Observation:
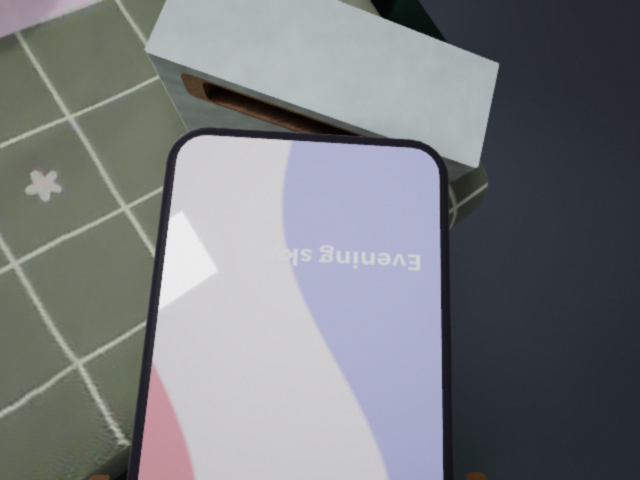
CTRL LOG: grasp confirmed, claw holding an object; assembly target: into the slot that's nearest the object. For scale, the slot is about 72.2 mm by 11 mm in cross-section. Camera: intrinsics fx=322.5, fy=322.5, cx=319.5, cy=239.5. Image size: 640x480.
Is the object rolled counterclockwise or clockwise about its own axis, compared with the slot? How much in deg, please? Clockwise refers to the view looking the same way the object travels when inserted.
6° counterclockwise

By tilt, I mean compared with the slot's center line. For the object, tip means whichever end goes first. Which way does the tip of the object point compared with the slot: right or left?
Left

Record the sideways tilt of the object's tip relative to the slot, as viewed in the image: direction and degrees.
Left, 14°

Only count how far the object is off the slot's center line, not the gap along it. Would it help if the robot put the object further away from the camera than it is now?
Yes
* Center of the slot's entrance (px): (307, 126)
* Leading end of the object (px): (311, 138)
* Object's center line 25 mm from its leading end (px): (306, 231)
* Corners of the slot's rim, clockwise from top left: (200, 80), (410, 153), (397, 165), (207, 99)
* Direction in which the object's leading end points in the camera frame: [0.04, -0.99, 0.15]

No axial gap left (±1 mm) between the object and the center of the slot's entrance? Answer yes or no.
No
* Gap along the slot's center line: 16 mm
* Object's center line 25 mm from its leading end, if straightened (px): (283, 227)
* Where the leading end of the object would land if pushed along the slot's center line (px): (327, 86)
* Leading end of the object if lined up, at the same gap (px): (293, 168)
